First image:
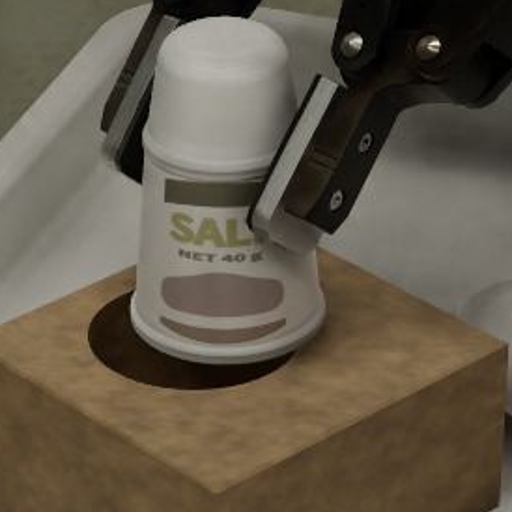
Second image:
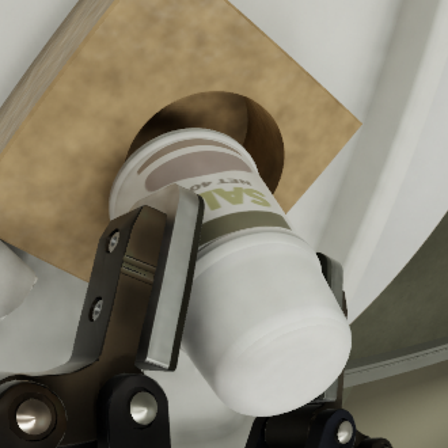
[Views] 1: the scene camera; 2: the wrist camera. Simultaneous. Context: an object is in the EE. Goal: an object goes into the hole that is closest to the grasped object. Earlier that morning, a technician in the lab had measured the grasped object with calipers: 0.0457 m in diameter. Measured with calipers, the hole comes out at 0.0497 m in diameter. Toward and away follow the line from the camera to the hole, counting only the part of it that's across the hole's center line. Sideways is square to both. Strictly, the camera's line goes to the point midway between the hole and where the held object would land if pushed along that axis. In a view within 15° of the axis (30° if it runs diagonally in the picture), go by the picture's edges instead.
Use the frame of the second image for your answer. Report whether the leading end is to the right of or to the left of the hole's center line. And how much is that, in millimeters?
Left, 9.7 mm
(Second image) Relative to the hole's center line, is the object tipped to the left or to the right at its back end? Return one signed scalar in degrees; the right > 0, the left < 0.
+1.5
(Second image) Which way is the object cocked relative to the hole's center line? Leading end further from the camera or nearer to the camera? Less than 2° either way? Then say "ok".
ok
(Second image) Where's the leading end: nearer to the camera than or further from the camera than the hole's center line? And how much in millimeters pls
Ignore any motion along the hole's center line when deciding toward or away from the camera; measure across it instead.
Further, 3.7 mm
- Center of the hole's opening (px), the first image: (194, 333)
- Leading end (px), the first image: (227, 313)
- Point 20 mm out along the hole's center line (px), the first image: (194, 258)
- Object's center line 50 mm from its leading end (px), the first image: (224, 124)
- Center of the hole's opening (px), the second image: (207, 171)
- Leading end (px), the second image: (185, 199)
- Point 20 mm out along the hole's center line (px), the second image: (230, 206)
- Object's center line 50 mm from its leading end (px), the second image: (251, 308)
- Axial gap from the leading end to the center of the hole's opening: 1.5 mm
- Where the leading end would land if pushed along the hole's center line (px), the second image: (184, 197)
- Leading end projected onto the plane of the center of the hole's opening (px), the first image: (227, 319)
